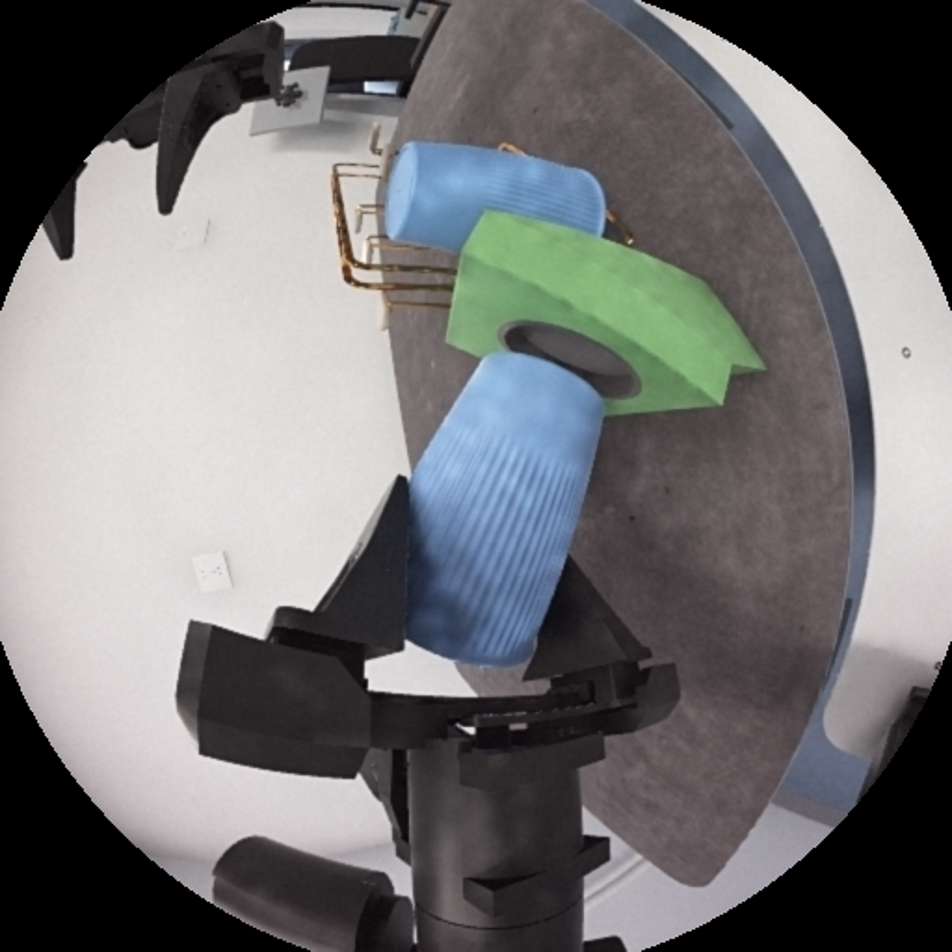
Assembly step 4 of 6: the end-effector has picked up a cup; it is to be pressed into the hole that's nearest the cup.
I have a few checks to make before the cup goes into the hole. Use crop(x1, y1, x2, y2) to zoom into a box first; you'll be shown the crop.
crop(320, 290, 820, 790)
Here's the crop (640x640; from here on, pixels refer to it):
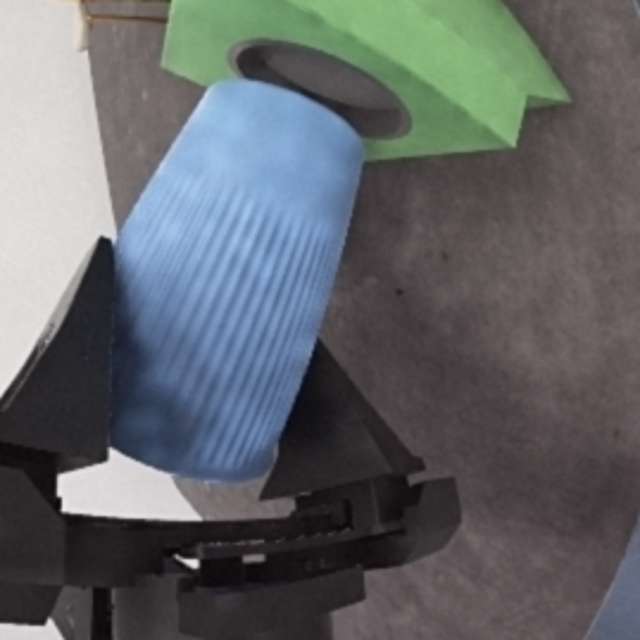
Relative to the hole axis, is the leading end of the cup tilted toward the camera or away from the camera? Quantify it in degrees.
Away, 4°
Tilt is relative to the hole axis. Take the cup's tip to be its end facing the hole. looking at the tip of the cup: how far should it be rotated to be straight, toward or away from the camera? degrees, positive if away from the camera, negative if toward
-4°
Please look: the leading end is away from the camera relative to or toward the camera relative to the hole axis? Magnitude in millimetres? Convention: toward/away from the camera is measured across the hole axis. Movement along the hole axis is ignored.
Can't tell exactly from this view: probably between 11.0 mm toward and 0.0 mm. I'd look again from closer, or from another side.
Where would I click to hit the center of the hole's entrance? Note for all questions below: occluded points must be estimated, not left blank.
(318, 94)
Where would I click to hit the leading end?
(286, 121)
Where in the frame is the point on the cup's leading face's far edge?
(279, 143)
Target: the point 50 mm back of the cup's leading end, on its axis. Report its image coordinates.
(229, 257)
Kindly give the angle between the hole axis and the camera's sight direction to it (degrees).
70°
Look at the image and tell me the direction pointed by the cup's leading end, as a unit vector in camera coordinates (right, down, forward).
[0.40, -0.92, 0.02]
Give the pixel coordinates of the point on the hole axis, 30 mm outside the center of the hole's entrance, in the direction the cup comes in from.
(287, 169)
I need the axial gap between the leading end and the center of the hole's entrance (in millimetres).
15.3 mm
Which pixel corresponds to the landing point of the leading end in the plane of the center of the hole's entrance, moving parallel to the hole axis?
(302, 83)
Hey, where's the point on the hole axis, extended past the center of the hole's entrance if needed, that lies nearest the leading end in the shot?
(302, 132)
